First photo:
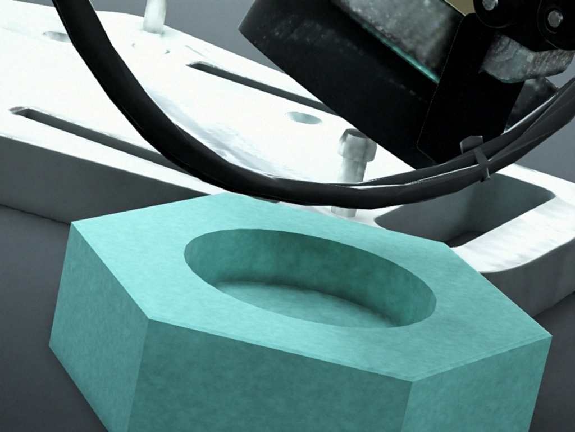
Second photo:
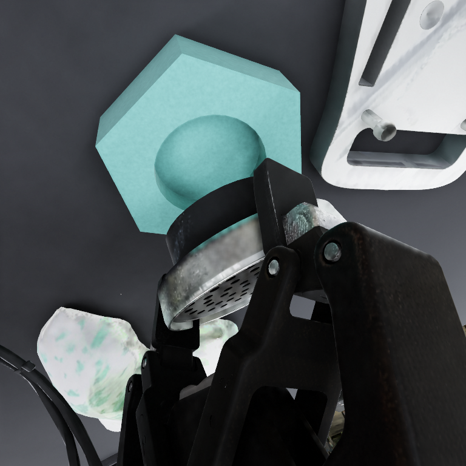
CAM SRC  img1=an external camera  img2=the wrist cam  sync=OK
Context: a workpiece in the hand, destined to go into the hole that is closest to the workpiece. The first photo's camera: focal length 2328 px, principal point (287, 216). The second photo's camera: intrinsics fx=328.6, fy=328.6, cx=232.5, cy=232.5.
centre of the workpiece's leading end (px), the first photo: (334, 103)
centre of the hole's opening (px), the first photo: (310, 276)
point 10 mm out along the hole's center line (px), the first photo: (318, 240)
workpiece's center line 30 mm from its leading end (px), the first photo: (406, 7)
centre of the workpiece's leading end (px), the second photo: (225, 216)
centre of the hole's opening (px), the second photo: (211, 170)
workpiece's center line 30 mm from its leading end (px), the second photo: (254, 270)
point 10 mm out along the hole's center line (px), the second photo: (214, 179)
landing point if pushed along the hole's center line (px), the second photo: (209, 165)
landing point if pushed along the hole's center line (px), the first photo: (298, 273)
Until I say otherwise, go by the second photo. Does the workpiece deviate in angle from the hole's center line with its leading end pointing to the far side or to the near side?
near side
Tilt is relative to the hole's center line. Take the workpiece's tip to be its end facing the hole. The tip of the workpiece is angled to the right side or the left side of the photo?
It is angled to the left side.
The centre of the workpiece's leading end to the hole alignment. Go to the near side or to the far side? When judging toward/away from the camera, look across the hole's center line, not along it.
far side
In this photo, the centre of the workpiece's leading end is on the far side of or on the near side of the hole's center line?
near side
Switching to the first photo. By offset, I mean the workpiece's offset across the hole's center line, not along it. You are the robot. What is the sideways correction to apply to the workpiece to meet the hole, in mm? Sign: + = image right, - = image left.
+3.3 mm
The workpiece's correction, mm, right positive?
3.3 mm
